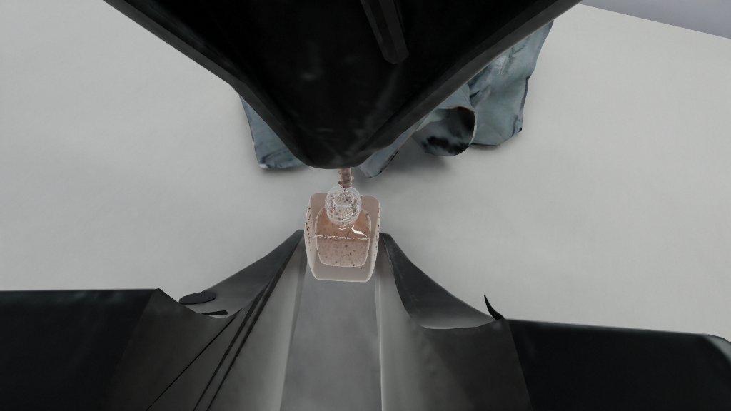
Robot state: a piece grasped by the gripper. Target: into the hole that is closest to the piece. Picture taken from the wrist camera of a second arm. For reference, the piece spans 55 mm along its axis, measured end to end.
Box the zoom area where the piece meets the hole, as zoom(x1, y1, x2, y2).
zoom(290, 120, 390, 220)
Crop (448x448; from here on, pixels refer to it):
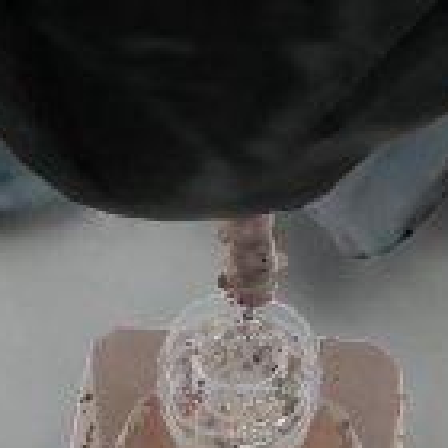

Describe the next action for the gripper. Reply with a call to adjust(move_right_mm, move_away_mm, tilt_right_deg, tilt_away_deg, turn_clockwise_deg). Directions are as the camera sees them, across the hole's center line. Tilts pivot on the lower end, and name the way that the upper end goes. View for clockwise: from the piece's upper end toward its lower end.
adjust(-0.6, -0.5, 4, 10, 0)
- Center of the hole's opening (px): (239, 346)
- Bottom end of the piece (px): (249, 289)
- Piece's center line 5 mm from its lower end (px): (246, 252)
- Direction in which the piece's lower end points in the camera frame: [-0.01, 0.42, 0.91]

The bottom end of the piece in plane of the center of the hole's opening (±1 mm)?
No
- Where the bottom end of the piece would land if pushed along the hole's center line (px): (247, 340)
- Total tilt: 11 degrees
